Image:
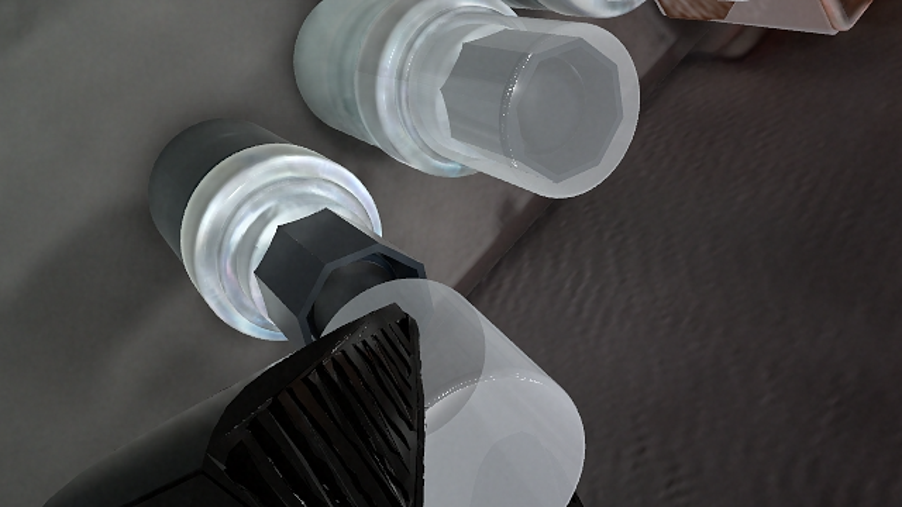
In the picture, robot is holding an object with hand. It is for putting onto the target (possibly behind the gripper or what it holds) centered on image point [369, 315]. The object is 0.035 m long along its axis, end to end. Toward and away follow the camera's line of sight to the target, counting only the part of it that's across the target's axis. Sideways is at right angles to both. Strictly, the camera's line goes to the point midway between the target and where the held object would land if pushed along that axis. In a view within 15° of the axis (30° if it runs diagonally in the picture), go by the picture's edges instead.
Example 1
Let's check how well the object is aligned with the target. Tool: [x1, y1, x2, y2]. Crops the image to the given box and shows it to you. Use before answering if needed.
[210, 87, 630, 507]
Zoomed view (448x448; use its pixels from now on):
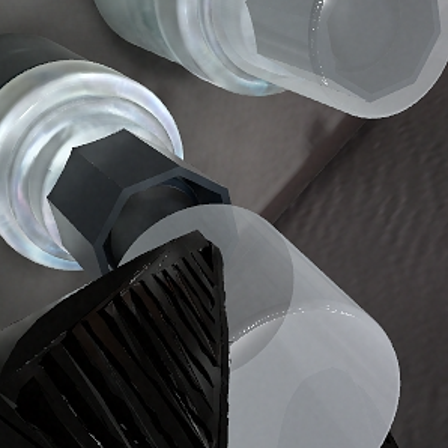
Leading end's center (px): (204,296)
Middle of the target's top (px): (169,243)
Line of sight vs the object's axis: 32.0°
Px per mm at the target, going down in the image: 6.2
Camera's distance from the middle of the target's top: 14.1 cm
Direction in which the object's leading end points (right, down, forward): [-0.37, -0.31, 0.88]
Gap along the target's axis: 6.2 mm
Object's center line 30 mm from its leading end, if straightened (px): (305,388)
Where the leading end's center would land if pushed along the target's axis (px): (187,280)
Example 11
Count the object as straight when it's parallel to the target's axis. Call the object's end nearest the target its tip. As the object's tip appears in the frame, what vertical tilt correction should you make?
Tip tilted down
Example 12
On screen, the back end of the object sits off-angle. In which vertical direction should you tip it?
Up
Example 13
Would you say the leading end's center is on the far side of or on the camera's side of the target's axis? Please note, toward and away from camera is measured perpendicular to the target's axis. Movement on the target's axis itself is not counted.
Far side
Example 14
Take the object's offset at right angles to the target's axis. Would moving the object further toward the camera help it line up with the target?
Yes
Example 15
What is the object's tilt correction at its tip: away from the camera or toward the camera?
The tip needs 5.5° toward the camera.
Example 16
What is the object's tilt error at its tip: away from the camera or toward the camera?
The tip is off by 5.5° away from the camera.
